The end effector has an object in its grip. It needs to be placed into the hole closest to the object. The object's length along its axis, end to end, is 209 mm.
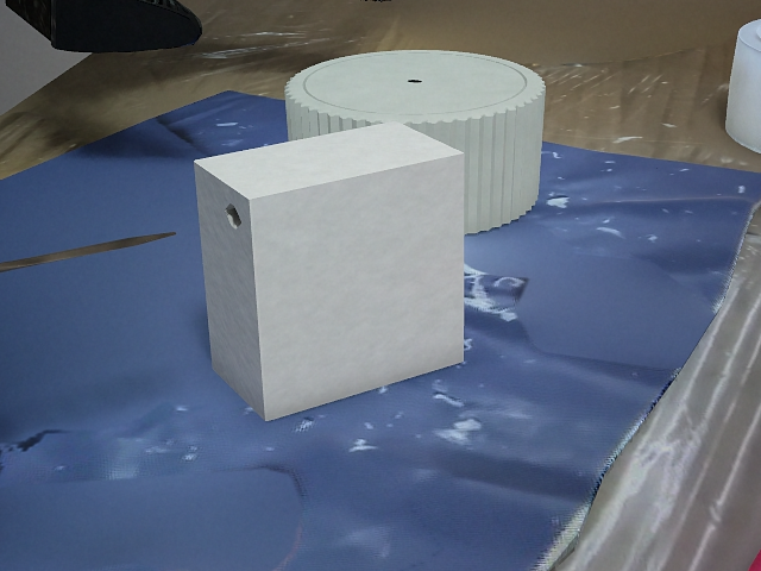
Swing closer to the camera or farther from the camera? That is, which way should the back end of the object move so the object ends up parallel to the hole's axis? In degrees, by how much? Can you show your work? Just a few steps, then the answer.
If it were straight, the object would be seen about 72° from end-on
It's seen about 68° from end-on
Its back end leans 72 - 68 = 4° closer to the camera, so its leading end points farther from the camera
Final answer: farther, 4°

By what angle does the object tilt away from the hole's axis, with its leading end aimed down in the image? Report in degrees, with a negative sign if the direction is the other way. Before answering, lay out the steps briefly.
Leading end at [175, 233]
30 mm back along its center line: [43, 259]
If it were straight, that would be at [41, 262]
The difference has a component of 2.9 px up in the image
At about 4.78 px/mm, that's 2.9 / 4.78 = 0.6 mm
Its back end leans asin(0.6 / 30) = 1° that way, so its leading end points down in the image
Final answer: 1

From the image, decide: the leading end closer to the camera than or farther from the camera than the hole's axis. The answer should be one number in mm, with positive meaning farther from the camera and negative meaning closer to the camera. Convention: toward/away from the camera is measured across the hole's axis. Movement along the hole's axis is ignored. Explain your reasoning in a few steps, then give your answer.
Leading end at [175, 233], hole at [233, 216]
Gap along the axis ≈ 17.0 mm
Pushed straight in, it lands at [245, 217]
Its miss has a component of 11.5 px closer to the camera
Scale that way ≈ 1.58 px/mm
Offset = 11.5 / 1.58 = 7.3 mm
Final answer: -7.3

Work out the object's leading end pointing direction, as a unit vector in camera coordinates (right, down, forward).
[0.84, -0.20, 0.50]

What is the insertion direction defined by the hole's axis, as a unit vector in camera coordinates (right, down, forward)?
[0.86, -0.23, 0.45]

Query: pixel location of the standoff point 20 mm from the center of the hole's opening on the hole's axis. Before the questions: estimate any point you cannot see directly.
[151, 234]
